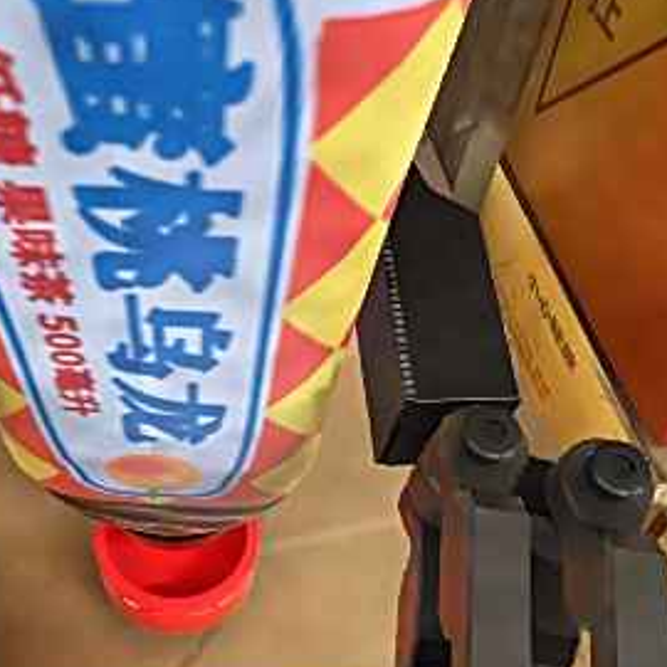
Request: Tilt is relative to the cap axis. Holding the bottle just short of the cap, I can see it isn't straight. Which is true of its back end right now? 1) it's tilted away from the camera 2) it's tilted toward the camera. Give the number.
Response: 2
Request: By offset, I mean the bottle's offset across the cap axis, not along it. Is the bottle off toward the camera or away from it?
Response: away
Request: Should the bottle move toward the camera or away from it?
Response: toward
